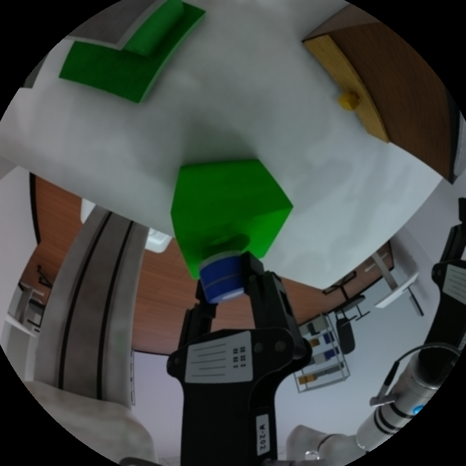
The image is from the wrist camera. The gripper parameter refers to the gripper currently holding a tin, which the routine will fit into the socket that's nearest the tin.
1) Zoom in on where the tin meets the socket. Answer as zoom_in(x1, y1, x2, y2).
zoom_in(150, 200, 280, 330)
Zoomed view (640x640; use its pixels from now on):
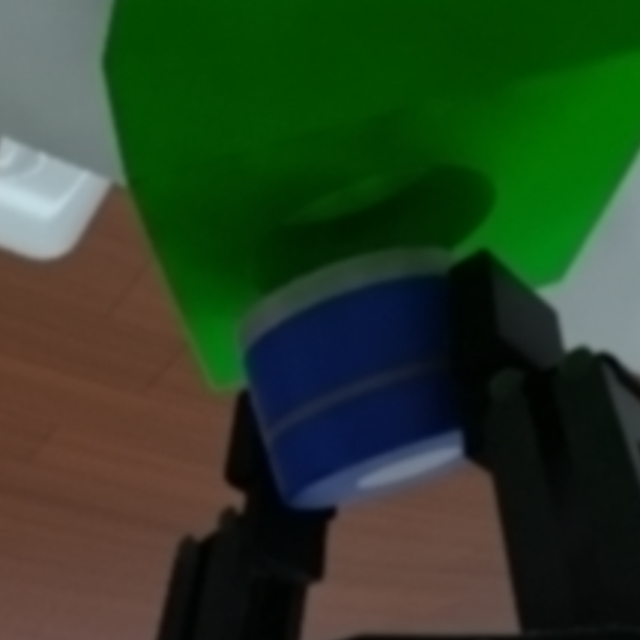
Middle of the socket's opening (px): (374, 239)
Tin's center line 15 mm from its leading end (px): (382, 394)
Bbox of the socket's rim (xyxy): [247, 165, 495, 300]
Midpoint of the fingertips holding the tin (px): (388, 362)
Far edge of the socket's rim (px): (387, 282)
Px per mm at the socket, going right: 6.1
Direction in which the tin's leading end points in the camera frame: [-0.33, -0.82, 0.46]
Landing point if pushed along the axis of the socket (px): (330, 245)
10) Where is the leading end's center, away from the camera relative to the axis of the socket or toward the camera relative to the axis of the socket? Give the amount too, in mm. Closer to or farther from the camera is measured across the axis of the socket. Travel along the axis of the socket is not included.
Toward, 4 mm
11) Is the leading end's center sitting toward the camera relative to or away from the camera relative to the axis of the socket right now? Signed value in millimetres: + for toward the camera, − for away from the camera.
4
